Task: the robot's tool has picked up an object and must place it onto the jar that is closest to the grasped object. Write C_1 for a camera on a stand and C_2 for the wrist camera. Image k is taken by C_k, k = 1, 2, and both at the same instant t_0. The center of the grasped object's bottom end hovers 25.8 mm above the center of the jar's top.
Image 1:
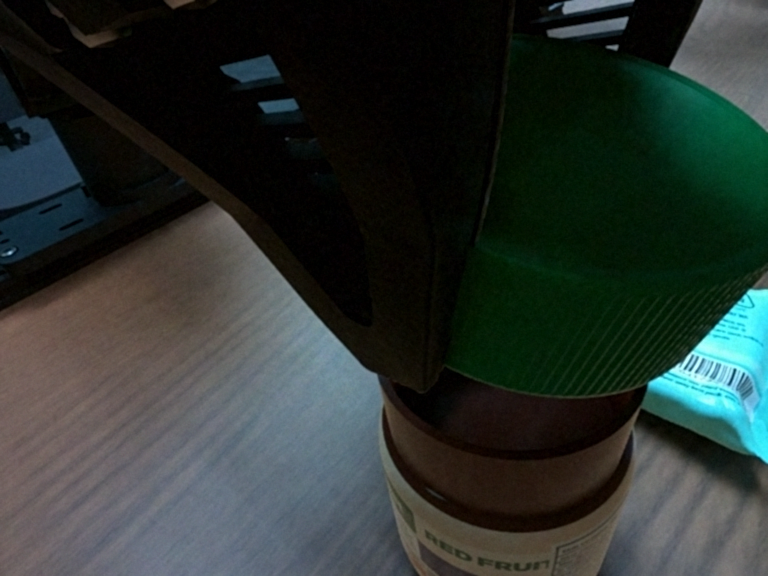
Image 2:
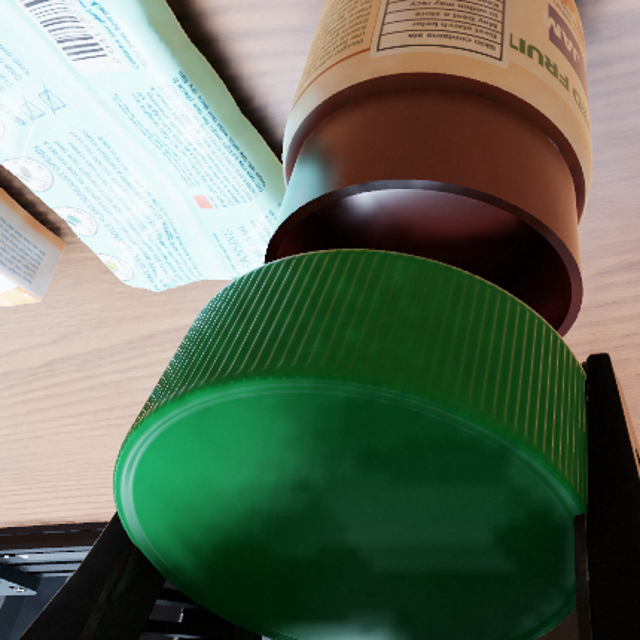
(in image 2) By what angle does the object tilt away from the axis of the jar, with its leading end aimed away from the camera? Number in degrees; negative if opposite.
14
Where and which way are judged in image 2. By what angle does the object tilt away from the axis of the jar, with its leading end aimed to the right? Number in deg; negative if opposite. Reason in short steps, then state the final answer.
Leading end at (388, 419)
20 mm back along its center line: (360, 523)
If it were straight, that would be at (371, 540)
The difference has a component of 12.2 px to the left
At about 6.96 px/mm, that's 12.2 / 6.96 = 1.8 mm
Its back end leans asin(1.8 / 20) = 5° that way, so its leading end points to the right
=> 5
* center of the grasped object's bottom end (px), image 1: (520, 238)
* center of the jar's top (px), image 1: (503, 340)
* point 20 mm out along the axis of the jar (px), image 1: (506, 269)
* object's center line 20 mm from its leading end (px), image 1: (556, 147)
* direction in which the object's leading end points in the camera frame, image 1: [-0.06, 0.65, 0.76]
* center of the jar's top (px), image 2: (424, 296)
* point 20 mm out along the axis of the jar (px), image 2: (413, 390)
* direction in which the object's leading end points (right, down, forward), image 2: [0.09, -0.62, 0.78]
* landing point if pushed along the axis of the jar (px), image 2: (405, 295)
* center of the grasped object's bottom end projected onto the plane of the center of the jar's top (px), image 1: (514, 333)
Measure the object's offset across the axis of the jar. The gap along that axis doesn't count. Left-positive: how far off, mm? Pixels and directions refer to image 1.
-2.5 mm
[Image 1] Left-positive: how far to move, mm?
2.5 mm
